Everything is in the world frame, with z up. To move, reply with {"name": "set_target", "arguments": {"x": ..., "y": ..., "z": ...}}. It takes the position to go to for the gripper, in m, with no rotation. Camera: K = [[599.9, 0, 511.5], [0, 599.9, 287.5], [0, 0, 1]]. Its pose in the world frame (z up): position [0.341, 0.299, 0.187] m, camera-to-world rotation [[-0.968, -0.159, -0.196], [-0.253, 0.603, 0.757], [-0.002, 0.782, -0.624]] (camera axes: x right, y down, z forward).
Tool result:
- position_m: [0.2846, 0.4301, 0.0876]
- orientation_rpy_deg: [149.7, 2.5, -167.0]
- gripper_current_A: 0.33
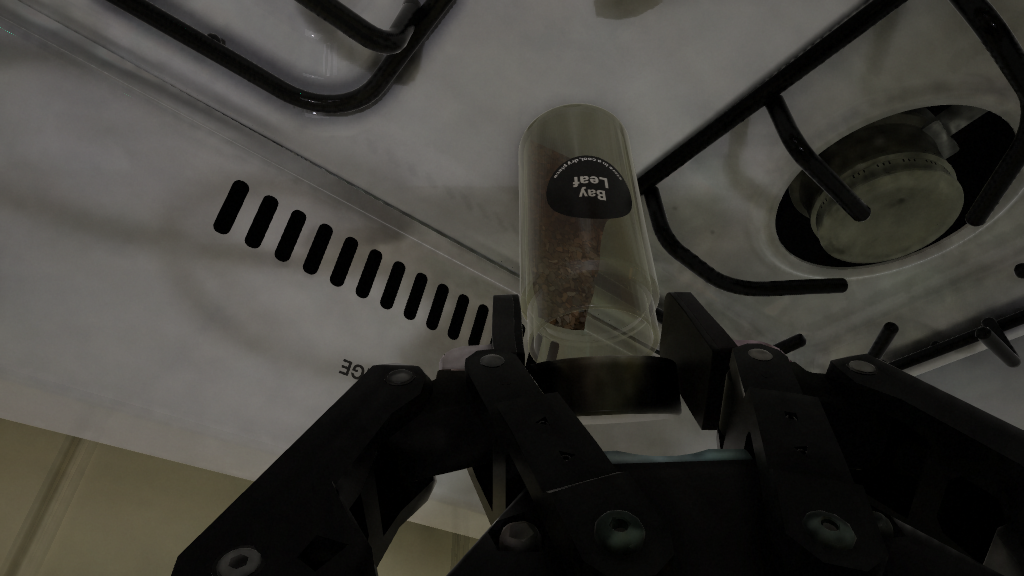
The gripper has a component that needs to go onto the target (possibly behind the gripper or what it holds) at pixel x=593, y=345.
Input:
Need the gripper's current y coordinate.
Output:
0.4301
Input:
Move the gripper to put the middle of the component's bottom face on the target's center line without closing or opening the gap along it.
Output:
{"name": "set_target", "arguments": {"x": 0.2824, "y": 0.4340, "z": 0.0876}}
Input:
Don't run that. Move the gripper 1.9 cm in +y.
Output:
{"name": "set_target", "arguments": {"x": 0.2846, "y": 0.4491, "z": 0.0876}}
